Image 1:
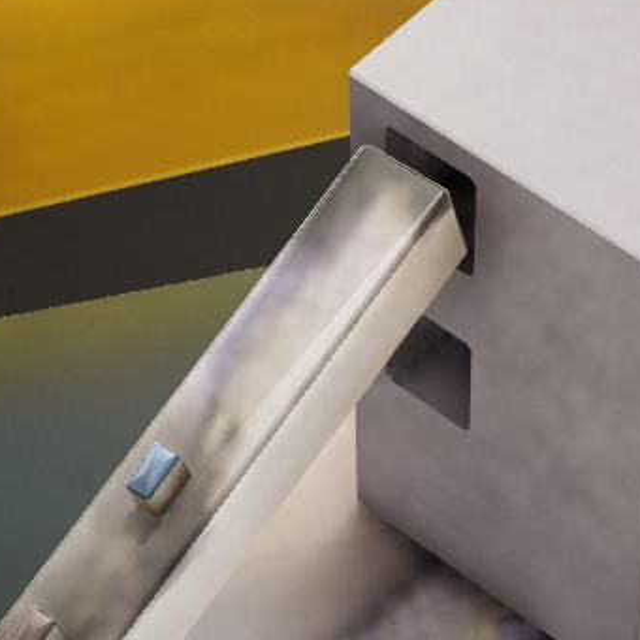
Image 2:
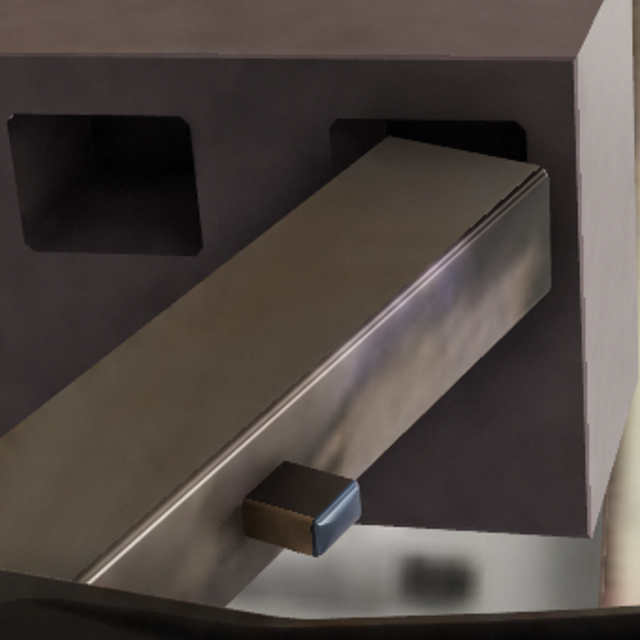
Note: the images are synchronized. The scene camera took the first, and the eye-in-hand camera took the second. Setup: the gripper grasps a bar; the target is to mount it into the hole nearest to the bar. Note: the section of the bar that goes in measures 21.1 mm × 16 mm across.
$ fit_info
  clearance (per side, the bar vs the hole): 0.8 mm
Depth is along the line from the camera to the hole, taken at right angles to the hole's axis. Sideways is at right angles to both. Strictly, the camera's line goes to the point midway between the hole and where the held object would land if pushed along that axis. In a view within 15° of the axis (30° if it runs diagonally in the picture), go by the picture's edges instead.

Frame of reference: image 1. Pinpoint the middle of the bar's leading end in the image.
(418, 195)

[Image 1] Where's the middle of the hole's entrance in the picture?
(429, 202)

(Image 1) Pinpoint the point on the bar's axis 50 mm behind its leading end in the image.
(218, 464)

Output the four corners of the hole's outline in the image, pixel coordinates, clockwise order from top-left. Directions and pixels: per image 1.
(384, 122), (476, 181), (473, 279), (385, 221)

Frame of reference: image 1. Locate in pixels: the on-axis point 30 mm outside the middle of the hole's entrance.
(295, 321)

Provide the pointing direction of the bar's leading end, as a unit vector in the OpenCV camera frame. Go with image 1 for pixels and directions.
[0.56, -0.77, 0.30]

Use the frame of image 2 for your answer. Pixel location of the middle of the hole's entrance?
(430, 192)

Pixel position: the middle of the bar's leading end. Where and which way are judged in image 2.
(470, 211)

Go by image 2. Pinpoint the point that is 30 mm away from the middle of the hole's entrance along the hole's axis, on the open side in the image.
(369, 302)

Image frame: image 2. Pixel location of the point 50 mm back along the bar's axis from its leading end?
(224, 425)

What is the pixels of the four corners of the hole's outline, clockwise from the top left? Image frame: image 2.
(328, 118), (525, 121), (531, 266), (339, 260)

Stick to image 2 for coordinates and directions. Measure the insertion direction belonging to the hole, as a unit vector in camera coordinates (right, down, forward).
[0.24, -0.45, 0.86]

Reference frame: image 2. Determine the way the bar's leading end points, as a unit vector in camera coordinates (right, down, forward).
[0.51, -0.47, 0.72]

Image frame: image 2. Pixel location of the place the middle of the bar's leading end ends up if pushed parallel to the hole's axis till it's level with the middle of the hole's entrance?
(476, 199)

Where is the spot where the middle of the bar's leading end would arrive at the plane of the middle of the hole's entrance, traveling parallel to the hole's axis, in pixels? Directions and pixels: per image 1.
(433, 181)

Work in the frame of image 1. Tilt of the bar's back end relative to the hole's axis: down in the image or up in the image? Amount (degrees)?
Down, 11°

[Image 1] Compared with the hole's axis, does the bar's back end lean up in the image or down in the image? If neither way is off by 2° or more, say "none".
Down

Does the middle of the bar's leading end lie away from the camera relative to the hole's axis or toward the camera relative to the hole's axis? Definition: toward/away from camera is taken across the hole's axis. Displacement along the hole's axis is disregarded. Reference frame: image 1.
Toward

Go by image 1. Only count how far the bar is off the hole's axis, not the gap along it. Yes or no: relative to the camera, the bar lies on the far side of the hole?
No

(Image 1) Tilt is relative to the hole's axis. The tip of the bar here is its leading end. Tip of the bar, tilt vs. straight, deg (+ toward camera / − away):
14°

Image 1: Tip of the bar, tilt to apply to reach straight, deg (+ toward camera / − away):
-14°

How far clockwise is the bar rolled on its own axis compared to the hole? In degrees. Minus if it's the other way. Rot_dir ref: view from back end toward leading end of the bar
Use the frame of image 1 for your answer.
2
